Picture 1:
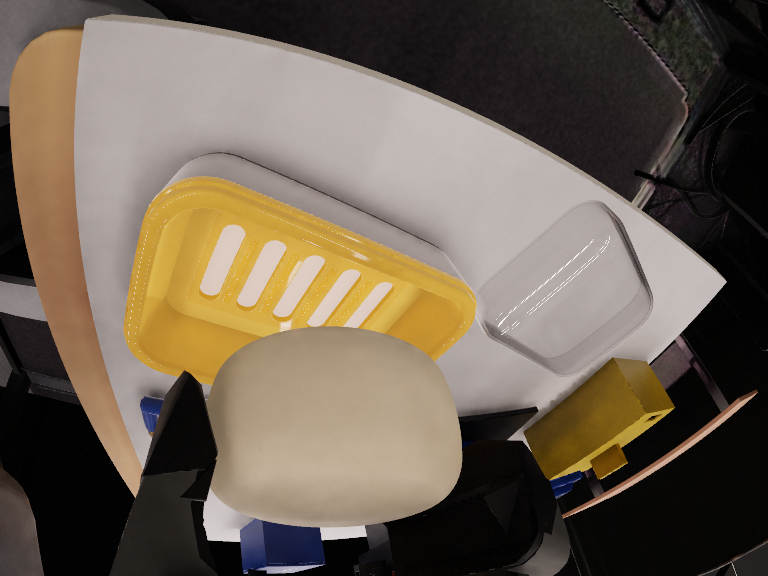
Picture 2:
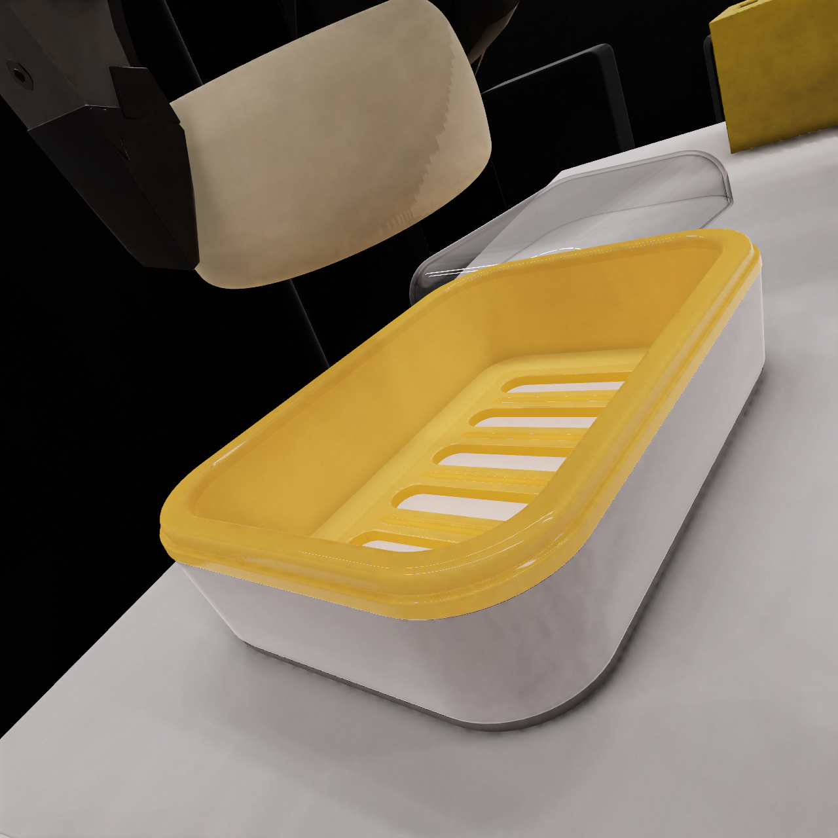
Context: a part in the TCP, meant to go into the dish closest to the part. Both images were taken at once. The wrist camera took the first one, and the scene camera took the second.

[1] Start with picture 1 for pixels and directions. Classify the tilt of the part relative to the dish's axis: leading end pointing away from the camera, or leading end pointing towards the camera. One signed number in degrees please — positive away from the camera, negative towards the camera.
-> 1
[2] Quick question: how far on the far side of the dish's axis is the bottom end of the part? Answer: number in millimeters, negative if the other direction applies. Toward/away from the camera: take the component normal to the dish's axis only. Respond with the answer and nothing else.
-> -15.6
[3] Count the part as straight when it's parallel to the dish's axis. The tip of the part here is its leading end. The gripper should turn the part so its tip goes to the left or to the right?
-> So the tip goes to the left.
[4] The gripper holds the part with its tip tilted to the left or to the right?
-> The tip is tilted to the right.
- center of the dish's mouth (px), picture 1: [299, 339]
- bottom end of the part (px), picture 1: [330, 396]
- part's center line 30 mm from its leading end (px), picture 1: [333, 496]
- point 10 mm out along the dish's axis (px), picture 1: [300, 361]
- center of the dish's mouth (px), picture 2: [468, 356]
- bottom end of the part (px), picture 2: [348, 218]
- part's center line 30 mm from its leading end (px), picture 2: [282, 72]
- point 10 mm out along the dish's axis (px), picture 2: [453, 314]
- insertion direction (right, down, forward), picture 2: [0.35, 0.85, 0.40]
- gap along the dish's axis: 34.7 mm
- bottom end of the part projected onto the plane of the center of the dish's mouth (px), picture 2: [406, 362]
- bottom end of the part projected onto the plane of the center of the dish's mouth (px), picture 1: [319, 309]
